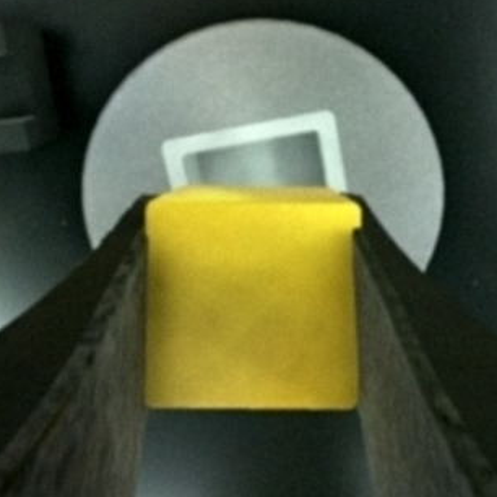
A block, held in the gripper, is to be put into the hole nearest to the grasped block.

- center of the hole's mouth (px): [262, 205]
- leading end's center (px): [256, 262]
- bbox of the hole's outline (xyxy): [180, 128, 341, 277]
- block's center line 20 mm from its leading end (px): [253, 286]
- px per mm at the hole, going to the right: 3.7
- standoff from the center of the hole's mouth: 25.9 mm
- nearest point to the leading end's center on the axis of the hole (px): [258, 243]
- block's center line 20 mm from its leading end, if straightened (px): [251, 308]
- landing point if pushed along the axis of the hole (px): [260, 221]
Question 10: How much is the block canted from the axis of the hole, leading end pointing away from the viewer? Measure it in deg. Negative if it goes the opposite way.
12
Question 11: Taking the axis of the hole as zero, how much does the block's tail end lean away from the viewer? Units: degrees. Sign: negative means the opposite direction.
-12
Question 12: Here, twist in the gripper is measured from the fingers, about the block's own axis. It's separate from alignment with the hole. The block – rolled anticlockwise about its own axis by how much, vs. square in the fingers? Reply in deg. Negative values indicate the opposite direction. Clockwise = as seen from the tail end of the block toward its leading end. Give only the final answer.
-1
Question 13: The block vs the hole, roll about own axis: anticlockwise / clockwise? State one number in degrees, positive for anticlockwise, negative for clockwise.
-12
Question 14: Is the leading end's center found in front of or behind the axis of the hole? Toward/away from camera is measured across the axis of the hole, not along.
behind
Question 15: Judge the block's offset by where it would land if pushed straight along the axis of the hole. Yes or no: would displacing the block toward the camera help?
Yes
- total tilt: 12°
